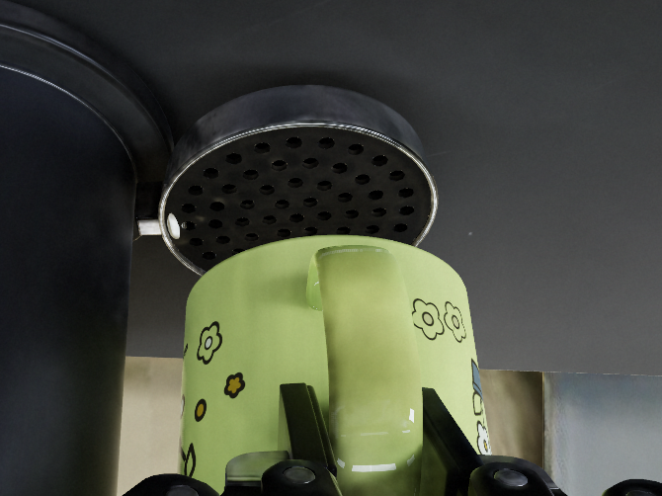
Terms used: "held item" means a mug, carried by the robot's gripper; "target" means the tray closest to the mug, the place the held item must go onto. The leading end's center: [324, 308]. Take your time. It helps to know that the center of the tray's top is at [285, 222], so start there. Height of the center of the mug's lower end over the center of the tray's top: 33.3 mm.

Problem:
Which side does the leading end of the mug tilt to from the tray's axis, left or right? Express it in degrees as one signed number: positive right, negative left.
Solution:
+1
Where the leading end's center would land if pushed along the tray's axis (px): [317, 219]
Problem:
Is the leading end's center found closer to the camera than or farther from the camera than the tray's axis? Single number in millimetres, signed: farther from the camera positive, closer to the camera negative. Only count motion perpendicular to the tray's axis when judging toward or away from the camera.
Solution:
-0.5
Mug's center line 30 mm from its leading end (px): [327, 401]
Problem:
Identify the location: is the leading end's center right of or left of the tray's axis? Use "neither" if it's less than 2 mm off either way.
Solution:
Right
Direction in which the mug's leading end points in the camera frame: [0.01, -0.90, 0.45]
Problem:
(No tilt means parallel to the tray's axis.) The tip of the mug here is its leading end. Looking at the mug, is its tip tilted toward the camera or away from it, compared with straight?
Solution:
toward
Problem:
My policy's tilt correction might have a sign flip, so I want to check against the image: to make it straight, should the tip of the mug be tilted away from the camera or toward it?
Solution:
The tip should be tilted away from the camera.
